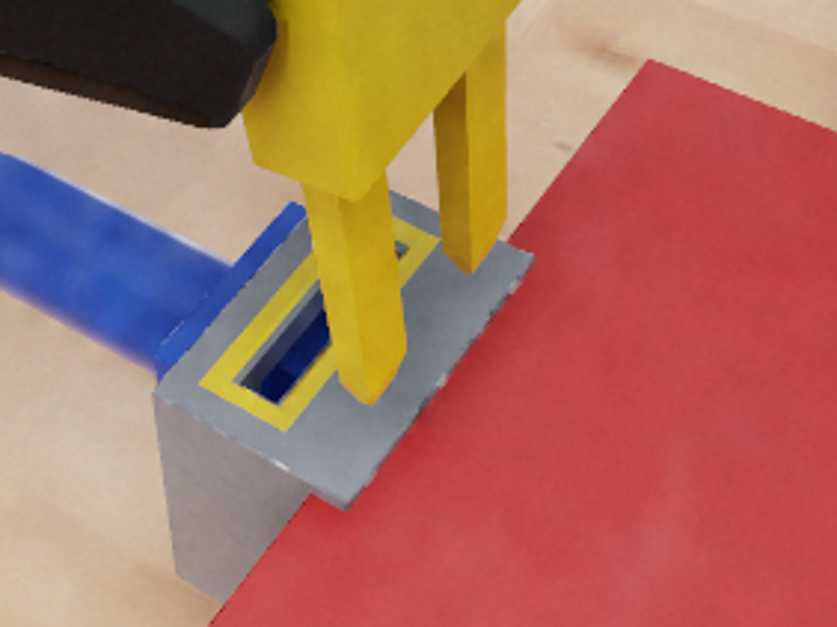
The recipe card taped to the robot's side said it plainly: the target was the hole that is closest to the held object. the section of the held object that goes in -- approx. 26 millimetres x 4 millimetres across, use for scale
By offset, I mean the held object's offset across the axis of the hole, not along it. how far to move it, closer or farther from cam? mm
farther, 10 mm
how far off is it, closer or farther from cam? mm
closer, 10 mm
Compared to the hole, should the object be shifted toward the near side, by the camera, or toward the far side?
Toward the far side, 10 mm.
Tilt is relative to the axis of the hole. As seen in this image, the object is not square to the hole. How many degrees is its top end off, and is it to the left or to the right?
10 degrees, to the left
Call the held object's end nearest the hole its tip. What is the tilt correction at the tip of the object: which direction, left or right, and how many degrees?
Left, 10°
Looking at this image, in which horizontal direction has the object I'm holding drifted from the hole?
To the right.
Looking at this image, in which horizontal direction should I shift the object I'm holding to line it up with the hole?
To the left.
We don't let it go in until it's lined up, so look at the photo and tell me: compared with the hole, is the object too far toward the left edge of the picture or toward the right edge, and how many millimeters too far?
Toward the right edge, 12 mm
